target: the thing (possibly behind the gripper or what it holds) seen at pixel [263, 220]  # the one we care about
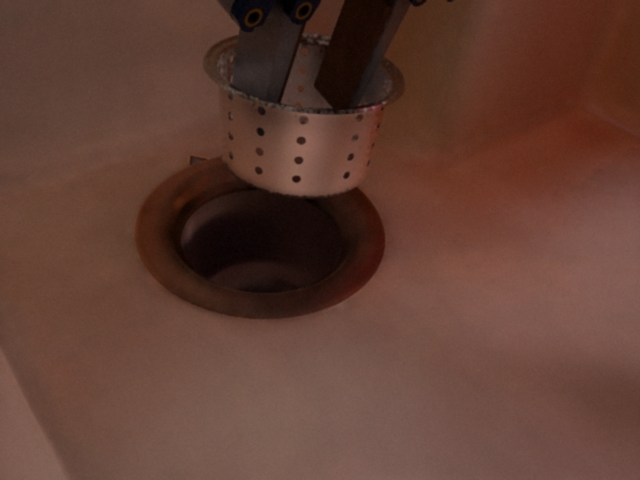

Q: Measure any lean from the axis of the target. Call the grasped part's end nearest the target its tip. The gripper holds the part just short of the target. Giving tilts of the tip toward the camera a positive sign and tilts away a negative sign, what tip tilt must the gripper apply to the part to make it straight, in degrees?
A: -5°
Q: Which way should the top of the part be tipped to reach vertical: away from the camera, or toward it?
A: toward
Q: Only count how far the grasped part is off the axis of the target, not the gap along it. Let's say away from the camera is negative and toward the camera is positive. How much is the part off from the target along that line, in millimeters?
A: -4.9 mm
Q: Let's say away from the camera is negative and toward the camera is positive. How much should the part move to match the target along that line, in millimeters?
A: +4.9 mm
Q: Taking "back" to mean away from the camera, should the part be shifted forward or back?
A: forward
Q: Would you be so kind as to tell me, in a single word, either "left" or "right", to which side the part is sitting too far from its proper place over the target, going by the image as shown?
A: right
